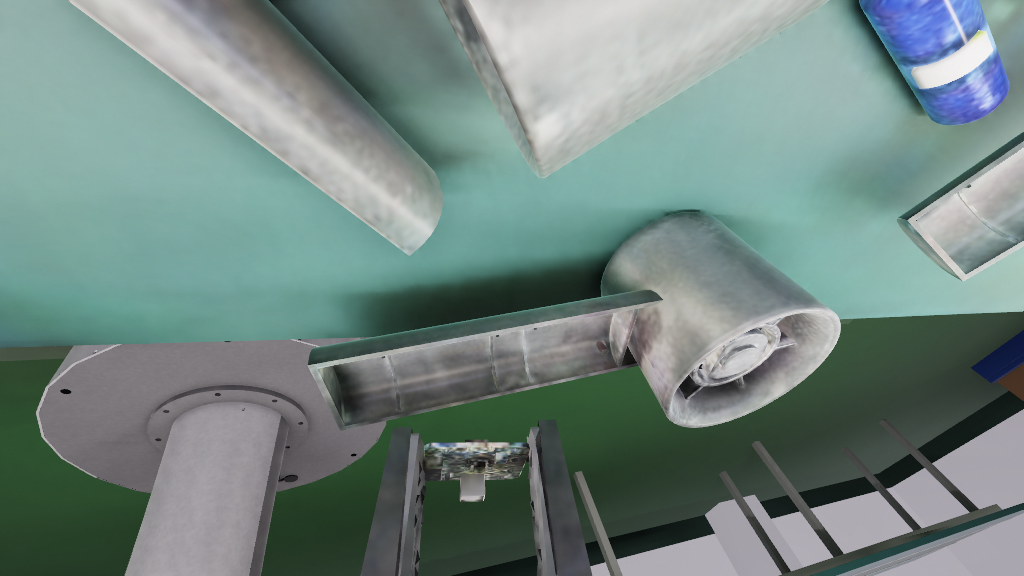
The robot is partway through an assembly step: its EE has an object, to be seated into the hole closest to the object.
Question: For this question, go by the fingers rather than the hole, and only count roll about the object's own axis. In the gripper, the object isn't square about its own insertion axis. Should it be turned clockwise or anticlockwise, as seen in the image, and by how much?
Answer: anticlockwise, 7°
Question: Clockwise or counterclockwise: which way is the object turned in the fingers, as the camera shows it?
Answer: clockwise
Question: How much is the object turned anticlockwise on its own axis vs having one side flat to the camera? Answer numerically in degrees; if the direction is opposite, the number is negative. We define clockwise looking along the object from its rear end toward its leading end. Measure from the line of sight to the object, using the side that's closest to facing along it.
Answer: -5
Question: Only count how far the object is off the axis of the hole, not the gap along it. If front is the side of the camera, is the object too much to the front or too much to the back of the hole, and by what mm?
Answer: Too much to the back, 6.0 mm.
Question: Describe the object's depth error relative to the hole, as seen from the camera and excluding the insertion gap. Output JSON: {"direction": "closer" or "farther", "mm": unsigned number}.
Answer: {"direction": "farther", "mm": 6.0}
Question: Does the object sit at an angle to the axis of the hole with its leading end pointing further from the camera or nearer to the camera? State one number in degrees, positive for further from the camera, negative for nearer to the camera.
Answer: -2
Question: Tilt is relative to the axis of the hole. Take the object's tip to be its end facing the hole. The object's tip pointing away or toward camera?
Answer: toward
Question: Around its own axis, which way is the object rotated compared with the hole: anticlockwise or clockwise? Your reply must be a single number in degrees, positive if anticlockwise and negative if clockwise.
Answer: -7
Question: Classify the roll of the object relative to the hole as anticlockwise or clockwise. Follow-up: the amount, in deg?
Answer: Clockwise, 7°
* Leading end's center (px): [475, 444]
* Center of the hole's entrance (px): [490, 367]
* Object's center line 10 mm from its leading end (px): [476, 483]
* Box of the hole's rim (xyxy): [316, 308, 636, 426]
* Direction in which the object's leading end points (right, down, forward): [-0.07, -0.71, 0.70]
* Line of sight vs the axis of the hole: 54°
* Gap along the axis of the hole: 18.6 mm
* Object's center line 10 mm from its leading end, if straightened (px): [483, 481]
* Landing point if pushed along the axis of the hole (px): [463, 387]
